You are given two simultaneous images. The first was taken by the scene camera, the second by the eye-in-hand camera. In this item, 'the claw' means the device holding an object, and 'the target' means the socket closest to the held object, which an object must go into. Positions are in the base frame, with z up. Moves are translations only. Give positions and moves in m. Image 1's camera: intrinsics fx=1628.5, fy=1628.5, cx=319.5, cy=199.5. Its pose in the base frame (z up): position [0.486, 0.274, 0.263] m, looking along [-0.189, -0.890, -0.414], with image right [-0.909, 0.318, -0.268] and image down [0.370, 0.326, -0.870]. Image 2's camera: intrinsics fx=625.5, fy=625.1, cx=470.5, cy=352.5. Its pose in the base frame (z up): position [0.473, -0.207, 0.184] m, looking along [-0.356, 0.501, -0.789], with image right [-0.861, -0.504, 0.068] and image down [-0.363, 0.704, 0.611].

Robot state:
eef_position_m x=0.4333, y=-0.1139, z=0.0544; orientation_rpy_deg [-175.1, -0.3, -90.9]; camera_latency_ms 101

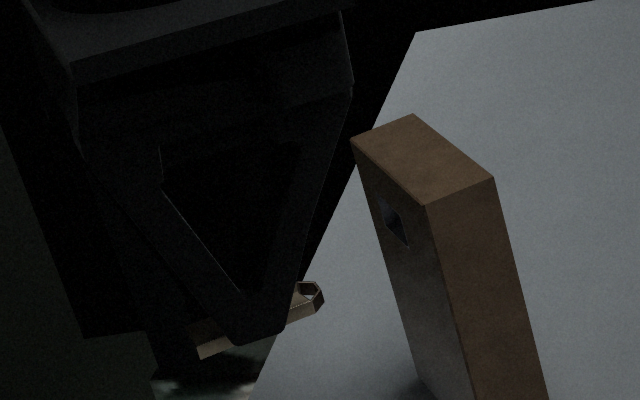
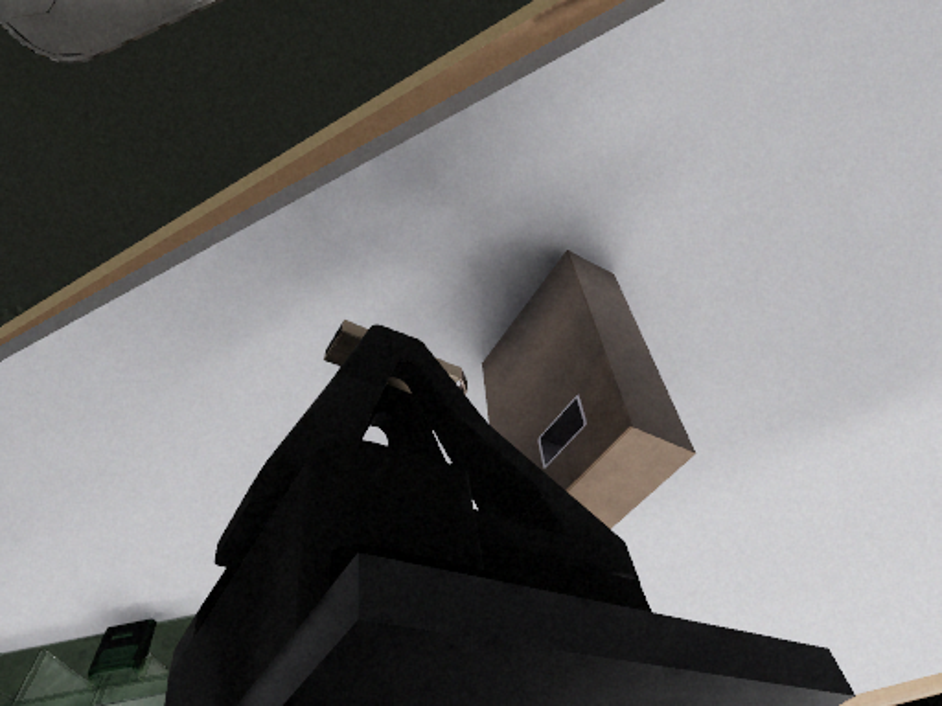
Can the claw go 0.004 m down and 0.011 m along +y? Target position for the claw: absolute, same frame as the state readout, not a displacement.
x=0.4333, y=-0.1029, z=0.0504

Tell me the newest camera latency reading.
101 ms

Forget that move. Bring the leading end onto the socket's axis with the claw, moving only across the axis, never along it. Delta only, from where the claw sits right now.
x=0.0000, y=-0.0059, z=0.0086
